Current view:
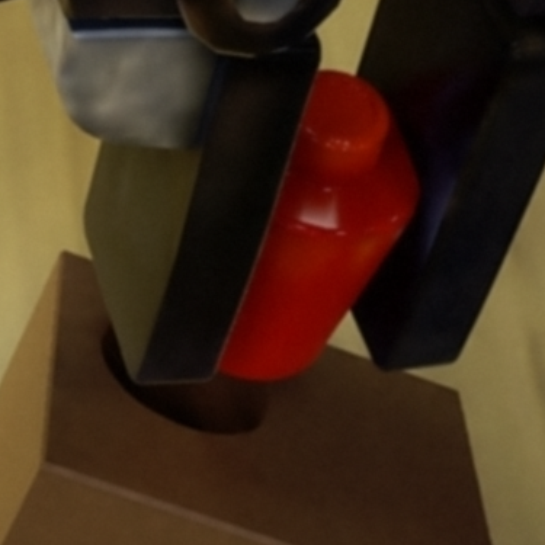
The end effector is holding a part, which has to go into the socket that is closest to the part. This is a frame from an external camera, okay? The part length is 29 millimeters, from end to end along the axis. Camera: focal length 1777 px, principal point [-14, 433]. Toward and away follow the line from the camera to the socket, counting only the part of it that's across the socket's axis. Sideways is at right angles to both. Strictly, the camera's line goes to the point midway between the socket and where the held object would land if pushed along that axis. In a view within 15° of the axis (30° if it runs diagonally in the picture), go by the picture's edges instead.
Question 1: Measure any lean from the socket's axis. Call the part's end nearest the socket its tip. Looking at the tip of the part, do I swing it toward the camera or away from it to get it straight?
Toward
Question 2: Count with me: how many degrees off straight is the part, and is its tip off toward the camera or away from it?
21 degrees, away from the camera.
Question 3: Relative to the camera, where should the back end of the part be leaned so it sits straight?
Away from the camera
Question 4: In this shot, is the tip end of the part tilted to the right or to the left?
It's tilted to the right.
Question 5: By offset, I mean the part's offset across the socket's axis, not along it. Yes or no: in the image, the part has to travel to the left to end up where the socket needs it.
Yes
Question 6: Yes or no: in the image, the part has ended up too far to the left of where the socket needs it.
No
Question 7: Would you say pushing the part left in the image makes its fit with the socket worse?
No
